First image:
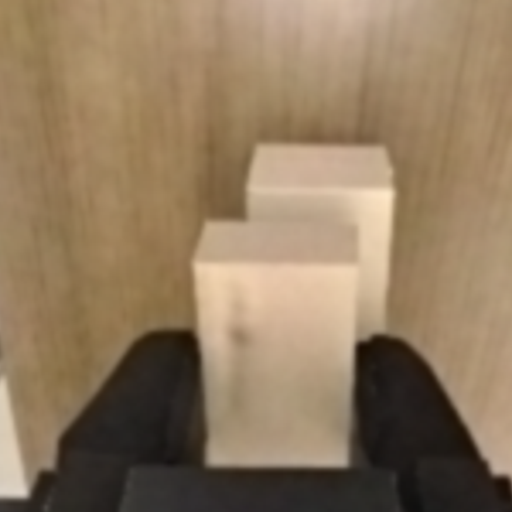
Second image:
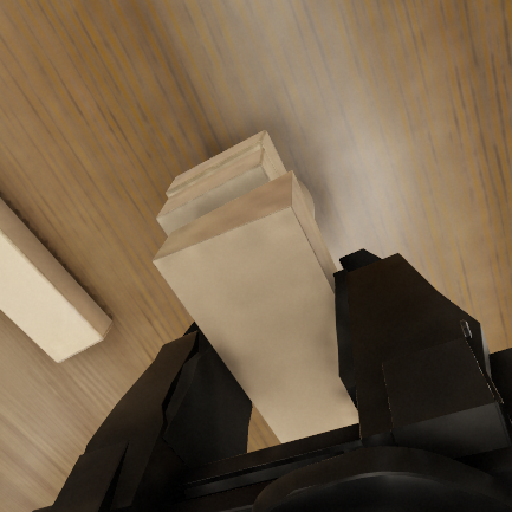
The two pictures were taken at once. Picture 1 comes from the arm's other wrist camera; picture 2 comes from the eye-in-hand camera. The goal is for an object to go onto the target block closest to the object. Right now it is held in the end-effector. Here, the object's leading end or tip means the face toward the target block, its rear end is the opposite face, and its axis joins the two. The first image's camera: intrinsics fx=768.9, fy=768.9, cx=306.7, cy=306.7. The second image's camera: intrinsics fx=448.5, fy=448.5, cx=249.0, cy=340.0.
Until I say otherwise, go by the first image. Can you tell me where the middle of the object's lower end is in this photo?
[280, 353]
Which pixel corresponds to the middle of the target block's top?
[318, 316]
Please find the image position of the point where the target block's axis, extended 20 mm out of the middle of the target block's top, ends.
[320, 372]
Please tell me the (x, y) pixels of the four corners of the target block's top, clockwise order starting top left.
[244, 188], [396, 188], [379, 420], [254, 420]
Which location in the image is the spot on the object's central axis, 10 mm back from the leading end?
[278, 385]
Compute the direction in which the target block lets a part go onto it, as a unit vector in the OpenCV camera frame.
[0.00, -0.55, 0.83]
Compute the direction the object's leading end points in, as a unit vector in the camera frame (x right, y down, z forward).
[0.00, -0.56, 0.83]
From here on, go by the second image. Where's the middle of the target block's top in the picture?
[265, 292]
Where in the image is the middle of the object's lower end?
[292, 317]
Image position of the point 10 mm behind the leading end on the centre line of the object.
[290, 342]
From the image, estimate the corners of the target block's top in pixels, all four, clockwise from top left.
[153, 218], [260, 158], [361, 356], [268, 387]
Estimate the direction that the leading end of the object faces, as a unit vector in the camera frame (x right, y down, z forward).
[0.11, -0.58, 0.81]
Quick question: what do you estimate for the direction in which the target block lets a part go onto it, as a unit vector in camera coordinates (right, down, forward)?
[0.11, -0.59, 0.80]
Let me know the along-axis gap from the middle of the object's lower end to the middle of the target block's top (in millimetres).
16
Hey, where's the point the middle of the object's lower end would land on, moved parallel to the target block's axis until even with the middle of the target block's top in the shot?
[294, 284]
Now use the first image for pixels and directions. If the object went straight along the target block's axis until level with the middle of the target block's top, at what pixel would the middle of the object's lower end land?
[282, 311]
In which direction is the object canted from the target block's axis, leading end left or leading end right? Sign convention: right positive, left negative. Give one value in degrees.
0
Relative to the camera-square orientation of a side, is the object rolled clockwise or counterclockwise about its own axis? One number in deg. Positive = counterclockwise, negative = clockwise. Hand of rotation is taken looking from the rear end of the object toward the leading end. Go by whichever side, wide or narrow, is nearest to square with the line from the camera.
2
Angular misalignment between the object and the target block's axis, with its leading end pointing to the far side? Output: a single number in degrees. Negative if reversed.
0
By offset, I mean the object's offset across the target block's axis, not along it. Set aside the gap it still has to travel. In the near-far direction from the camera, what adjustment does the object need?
Move it farther from the camera.
